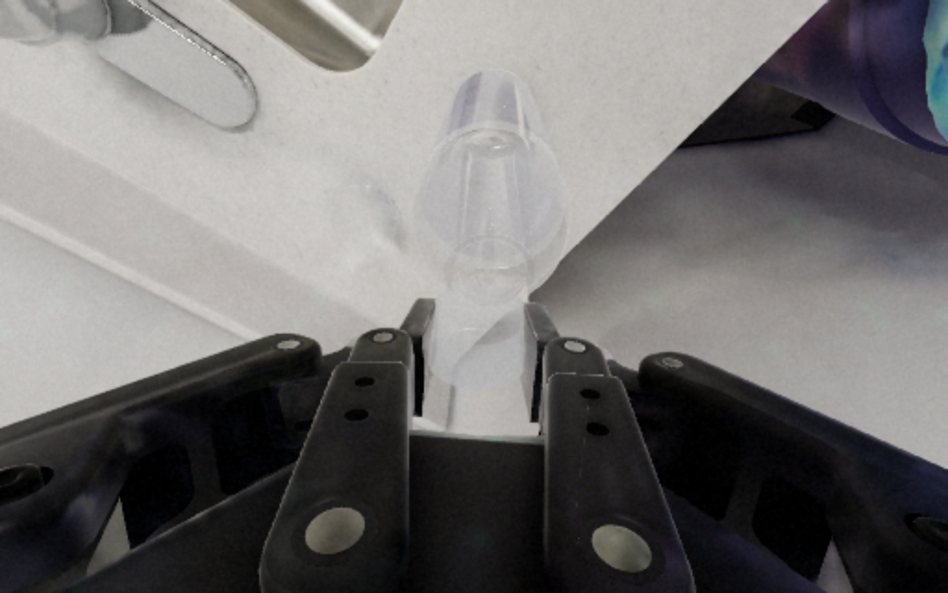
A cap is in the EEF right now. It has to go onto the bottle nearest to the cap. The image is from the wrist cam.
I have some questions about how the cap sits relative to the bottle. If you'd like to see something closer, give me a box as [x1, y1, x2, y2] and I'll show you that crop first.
[360, 190, 560, 390]
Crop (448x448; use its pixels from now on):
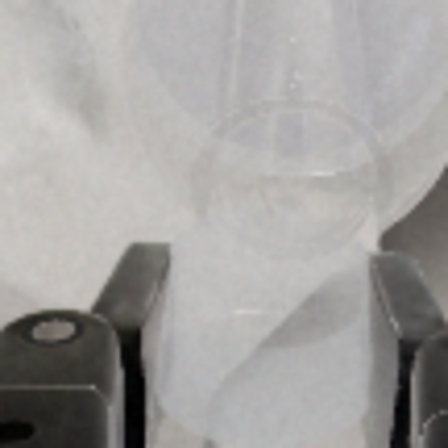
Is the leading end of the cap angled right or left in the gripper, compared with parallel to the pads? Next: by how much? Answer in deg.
0°
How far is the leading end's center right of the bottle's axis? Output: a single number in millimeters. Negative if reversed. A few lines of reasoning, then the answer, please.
Leading end at [267, 282], bottle at [292, 195]
Gap along the axis ≈ 23.5 mm
Pushed straight on, it lands at [272, 192]
Its miss has a component of 19.8 px left
Scale that way ≈ 6.27 px/mm
Offset = 19.8 / 6.27 = 3.2 mm
Final answer: -3.2
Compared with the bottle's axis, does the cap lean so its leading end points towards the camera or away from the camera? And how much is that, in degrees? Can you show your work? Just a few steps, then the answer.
If it were straight, the cap would be seen about 37° from end-on
It's seen about 48° from end-on
Its tail end leans 48 - 37 = 11° away from the camera, so its leading end points towards the camera
Final answer: 11° towards
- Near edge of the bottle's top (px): [296, 100]
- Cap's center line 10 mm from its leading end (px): [264, 339]
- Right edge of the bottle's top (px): [396, 199]
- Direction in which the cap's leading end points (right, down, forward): [0.04, -0.71, 0.70]
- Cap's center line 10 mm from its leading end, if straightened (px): [264, 329]
